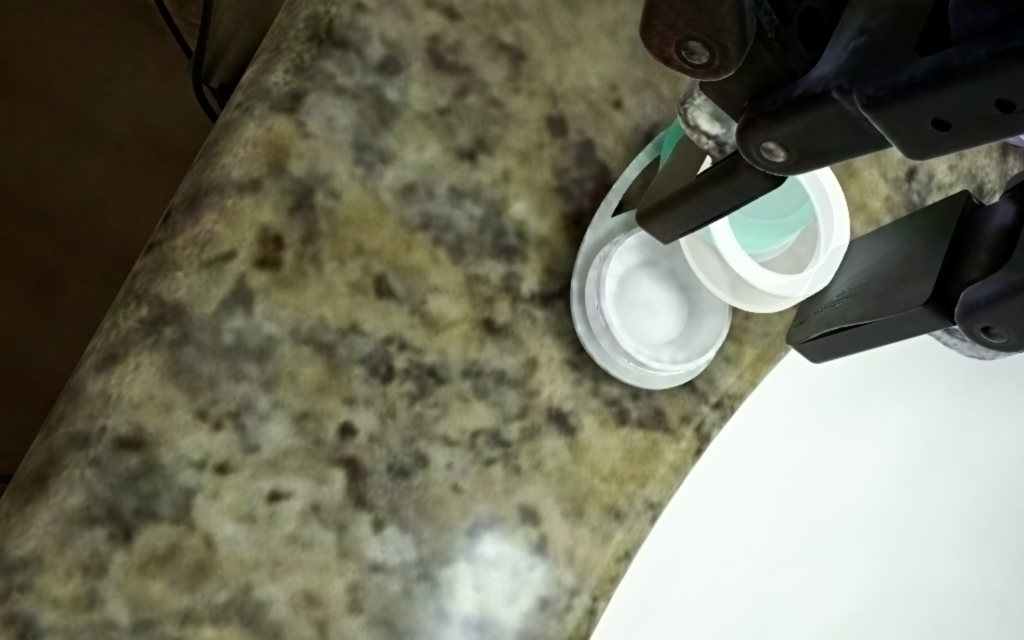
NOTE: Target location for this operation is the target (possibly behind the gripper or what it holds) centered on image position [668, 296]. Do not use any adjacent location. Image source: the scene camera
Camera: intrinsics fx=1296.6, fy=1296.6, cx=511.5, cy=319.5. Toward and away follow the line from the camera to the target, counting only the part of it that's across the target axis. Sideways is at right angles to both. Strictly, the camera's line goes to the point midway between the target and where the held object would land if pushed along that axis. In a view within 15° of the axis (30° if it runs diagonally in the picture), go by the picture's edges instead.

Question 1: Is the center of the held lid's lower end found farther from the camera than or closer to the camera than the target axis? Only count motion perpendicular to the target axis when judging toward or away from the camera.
Farther
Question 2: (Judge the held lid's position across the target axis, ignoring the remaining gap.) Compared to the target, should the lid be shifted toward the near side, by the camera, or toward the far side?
Toward the near side, 17.3 mm.
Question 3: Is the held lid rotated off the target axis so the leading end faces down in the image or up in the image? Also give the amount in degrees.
0°
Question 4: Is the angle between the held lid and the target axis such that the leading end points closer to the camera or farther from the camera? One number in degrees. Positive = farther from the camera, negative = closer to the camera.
-1
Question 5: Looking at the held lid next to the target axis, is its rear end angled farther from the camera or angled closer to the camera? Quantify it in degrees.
Farther, 1°
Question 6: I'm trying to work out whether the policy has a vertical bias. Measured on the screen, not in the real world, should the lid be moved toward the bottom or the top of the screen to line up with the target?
Bottom
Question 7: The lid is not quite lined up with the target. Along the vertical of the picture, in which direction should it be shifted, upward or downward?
Downward
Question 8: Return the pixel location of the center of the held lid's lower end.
(752, 226)
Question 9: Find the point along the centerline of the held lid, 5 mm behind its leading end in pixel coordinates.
(768, 218)
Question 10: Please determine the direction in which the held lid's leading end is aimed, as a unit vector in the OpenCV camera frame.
[-0.40, 0.20, 0.90]
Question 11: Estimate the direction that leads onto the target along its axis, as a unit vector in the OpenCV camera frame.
[-0.39, 0.19, 0.90]
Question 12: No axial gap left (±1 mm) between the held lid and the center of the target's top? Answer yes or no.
No
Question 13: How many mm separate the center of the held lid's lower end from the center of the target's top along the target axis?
7.5 mm
